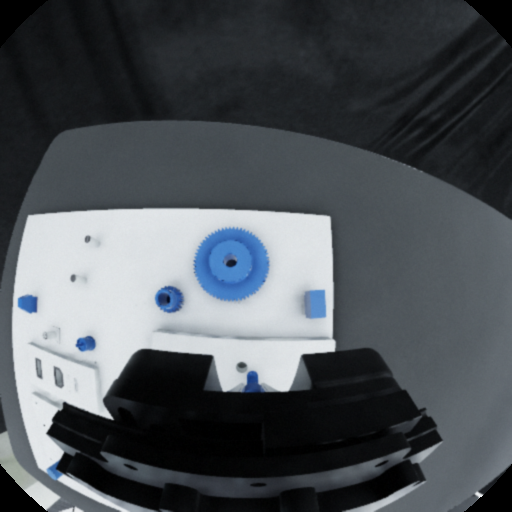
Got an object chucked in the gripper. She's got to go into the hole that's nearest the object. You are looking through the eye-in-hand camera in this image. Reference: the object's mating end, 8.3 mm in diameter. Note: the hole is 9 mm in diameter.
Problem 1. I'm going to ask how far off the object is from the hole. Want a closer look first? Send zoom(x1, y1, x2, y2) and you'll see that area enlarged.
zoom(200, 320, 300, 420)
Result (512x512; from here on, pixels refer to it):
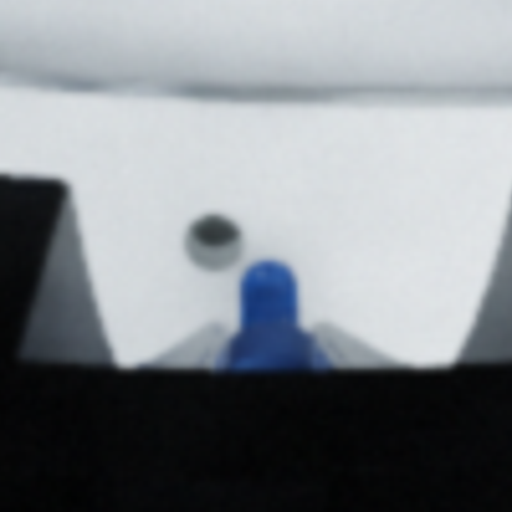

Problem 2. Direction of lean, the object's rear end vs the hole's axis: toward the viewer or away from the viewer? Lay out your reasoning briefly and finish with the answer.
If it were straight, the object would be seen about 17° from end-on
It's seen about 32° from end-on
Its rear end leans 32 - 17 = 15° away from the viewer, so its leading end points toward the viewer
Final answer: Away

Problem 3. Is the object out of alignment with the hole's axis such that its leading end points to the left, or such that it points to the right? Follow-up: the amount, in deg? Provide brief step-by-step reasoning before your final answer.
Leading end at [268, 280]
20 mm back along its center line: [270, 354]
If it were straight, that would be at [272, 321]
The difference has a component of 1.2 px to the left
At about 7.45 px/mm, that's 1.2 / 7.45 = 0.2 mm
Its rear end leans asin(0.2 / 20) = 1° that way, so its leading end points to the right
Final answer: 1 deg right

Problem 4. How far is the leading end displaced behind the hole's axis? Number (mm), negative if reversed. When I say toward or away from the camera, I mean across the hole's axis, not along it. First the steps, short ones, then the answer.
Leading end at [268, 280], hole at [213, 243]
Gap along the axis ≈ 2.0 mm
Pushed straight in, it lands at [268, 276]
Its miss has a component of 33.4 px away from the viewer
Scale that way ≈ 6.09 px/mm
Offset = 33.4 / 6.09 = 5.5 mm
Final answer: 5.5

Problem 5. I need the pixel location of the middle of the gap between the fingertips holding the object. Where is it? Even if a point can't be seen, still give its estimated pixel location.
[264, 345]

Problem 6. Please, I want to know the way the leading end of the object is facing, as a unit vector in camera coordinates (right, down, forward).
[-0.03, -0.04, 1.00]

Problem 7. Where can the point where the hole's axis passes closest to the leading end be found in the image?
[213, 246]

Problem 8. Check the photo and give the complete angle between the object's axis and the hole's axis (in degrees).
15
